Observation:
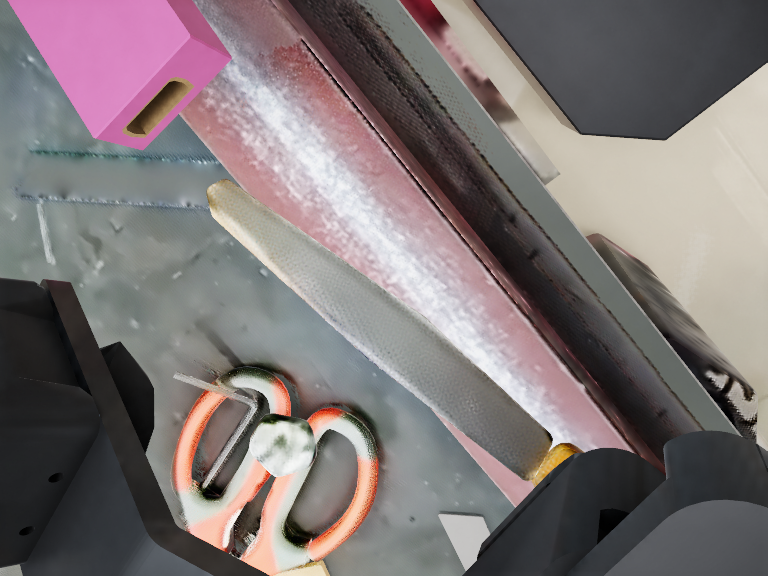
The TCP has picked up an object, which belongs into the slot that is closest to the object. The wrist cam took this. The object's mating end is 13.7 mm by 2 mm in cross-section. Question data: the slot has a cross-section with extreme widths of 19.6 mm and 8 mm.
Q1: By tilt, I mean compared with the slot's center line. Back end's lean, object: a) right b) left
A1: a
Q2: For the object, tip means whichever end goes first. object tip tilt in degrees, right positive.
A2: -16
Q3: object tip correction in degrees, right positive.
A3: 16
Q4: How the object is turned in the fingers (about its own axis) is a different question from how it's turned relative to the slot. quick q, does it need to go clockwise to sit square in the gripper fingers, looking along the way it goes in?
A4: no
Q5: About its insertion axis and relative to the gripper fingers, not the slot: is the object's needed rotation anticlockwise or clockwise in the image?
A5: anticlockwise
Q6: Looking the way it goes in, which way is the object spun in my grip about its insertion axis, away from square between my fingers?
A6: Clockwise
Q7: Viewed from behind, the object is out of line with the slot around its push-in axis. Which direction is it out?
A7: Clockwise
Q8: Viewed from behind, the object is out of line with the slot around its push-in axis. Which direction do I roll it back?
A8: Counterclockwise
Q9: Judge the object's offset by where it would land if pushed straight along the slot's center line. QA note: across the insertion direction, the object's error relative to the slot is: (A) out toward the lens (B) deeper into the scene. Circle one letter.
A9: B
